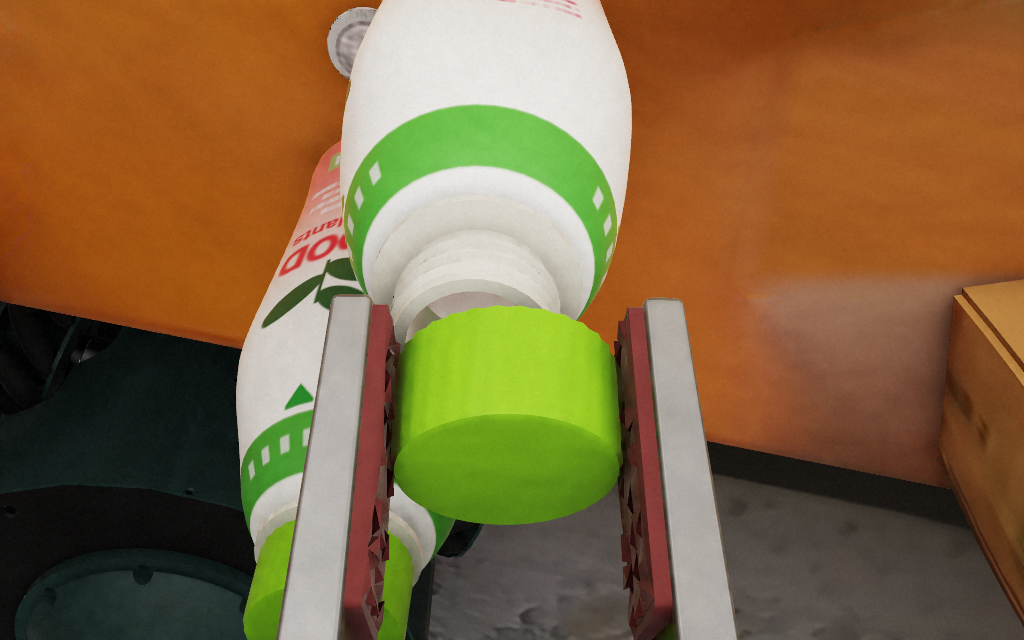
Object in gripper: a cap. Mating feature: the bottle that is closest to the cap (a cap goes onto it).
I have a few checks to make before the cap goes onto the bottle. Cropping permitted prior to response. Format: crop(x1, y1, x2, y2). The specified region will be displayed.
crop(330, 200, 710, 580)
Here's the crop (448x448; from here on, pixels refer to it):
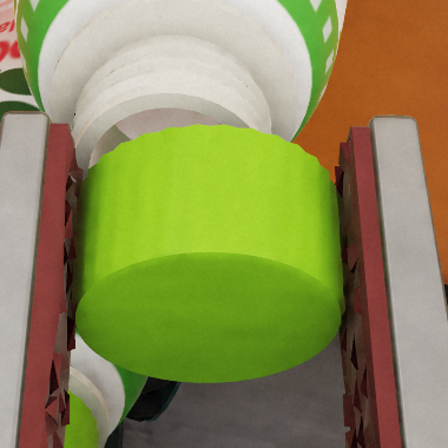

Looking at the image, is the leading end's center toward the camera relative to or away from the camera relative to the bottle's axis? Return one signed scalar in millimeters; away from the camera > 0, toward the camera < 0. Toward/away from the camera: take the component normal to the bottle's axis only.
-0.3

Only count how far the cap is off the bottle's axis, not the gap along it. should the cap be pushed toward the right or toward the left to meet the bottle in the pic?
toward the left

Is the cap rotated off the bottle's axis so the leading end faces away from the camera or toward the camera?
Toward

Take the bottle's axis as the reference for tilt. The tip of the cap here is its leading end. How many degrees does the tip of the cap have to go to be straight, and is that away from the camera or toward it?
15.8°, away from the camera
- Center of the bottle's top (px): x=170, y=175
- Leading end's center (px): x=207, y=206
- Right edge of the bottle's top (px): x=268, y=178
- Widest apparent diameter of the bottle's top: 196 px
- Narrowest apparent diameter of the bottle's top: 154 px
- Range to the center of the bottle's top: 13.2 cm
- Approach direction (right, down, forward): [0.00, -0.58, 0.82]
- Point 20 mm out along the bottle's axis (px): x=164, y=284
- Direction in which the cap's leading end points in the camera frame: [-0.01, -0.78, 0.63]
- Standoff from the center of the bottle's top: 6.5 mm
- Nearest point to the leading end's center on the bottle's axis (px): x=168, y=207
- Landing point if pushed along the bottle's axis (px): x=207, y=174
